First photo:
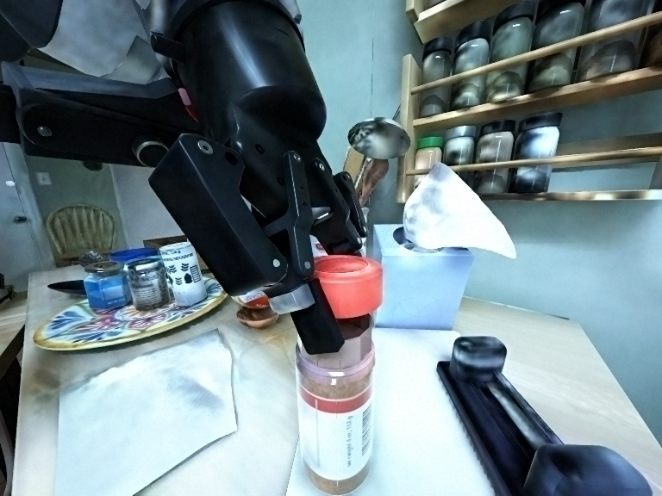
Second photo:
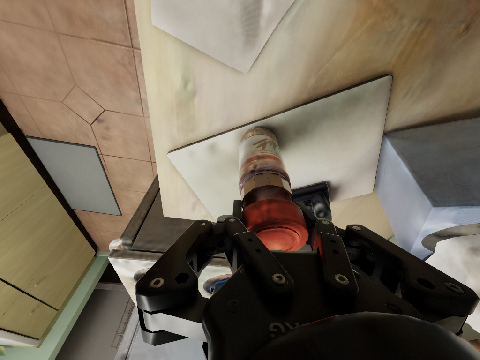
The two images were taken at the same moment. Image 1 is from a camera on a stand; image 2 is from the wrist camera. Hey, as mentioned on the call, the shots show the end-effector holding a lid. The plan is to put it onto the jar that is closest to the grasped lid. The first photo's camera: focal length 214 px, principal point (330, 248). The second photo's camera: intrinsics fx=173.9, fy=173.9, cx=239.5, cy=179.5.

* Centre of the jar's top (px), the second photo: (267, 204)
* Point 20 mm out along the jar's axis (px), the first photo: (334, 290)
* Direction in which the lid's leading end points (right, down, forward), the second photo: [-0.01, -0.64, 0.77]
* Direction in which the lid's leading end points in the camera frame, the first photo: [0.01, 0.98, 0.22]
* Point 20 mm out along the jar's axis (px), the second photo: (270, 221)
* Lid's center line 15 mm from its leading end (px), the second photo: (272, 235)

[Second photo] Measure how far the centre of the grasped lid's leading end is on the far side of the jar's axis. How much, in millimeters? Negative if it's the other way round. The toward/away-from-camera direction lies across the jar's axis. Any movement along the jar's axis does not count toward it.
2.4

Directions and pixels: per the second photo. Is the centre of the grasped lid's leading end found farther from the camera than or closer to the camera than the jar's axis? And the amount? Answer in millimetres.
2.4 mm farther
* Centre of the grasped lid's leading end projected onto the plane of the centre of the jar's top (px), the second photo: (267, 205)
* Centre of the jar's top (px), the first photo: (334, 318)
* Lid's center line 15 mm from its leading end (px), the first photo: (338, 272)
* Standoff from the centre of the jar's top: 16.6 mm

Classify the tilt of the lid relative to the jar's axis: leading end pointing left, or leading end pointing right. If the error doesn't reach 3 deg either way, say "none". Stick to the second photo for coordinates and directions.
none

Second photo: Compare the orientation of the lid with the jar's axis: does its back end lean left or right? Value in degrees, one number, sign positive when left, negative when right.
-1
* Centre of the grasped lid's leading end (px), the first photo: (338, 295)
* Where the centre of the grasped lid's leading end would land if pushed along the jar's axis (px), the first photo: (338, 318)
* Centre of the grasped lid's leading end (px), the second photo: (270, 220)

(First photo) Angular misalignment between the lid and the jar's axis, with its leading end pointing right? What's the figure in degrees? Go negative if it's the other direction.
0
